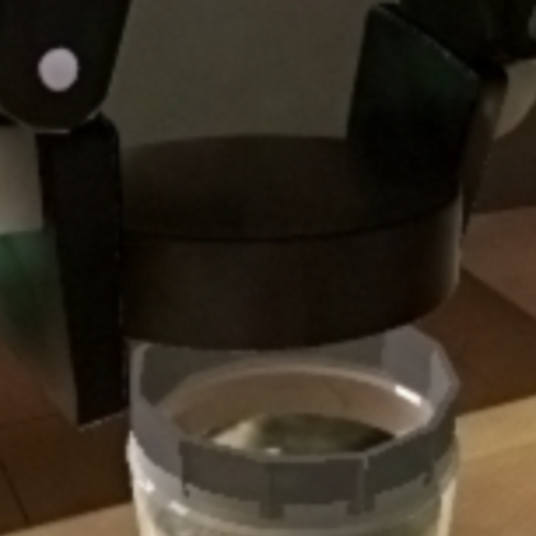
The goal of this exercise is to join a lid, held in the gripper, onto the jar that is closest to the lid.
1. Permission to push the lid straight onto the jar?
Not yet. Tilt the lid's top 4° right and 4° towards the camera, pivoting on its leading end. Shift the lid 4.0 mm right and 5.2 mm towards the camera. Then push it straight on.
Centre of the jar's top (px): [298, 367]
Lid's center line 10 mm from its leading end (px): [260, 201]
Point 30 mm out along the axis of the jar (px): [297, 143]
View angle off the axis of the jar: 61°
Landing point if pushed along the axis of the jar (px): [269, 349]
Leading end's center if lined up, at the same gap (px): [298, 295]
